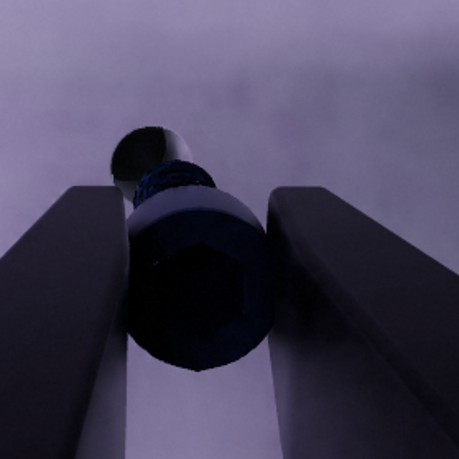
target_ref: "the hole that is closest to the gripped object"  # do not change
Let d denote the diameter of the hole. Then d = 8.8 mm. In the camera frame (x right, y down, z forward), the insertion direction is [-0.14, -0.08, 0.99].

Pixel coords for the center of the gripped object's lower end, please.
(176, 200)
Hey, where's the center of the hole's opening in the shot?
(151, 166)
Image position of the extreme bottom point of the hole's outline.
(151, 205)
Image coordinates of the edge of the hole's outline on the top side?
(151, 126)
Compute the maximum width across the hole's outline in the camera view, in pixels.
80 px
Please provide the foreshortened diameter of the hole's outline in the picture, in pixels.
77 px
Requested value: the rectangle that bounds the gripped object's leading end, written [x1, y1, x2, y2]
[133, 159, 218, 242]
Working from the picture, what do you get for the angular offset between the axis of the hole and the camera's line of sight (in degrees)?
15.2°
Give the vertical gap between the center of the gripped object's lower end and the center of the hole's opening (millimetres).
25.7 mm
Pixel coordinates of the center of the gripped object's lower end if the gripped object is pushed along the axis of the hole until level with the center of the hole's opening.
(128, 152)
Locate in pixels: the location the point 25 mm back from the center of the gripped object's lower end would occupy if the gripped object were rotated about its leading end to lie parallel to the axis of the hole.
(243, 270)
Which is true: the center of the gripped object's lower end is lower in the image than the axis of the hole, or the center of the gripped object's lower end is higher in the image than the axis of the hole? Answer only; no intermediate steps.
Higher
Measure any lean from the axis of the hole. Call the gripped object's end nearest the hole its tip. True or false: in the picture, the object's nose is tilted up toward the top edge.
True
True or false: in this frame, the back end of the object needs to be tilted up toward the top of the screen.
True
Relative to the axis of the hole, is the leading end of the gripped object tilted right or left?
Right
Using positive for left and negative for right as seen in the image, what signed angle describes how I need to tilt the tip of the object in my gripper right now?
8.3°
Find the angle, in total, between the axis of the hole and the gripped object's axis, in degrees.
8.4°
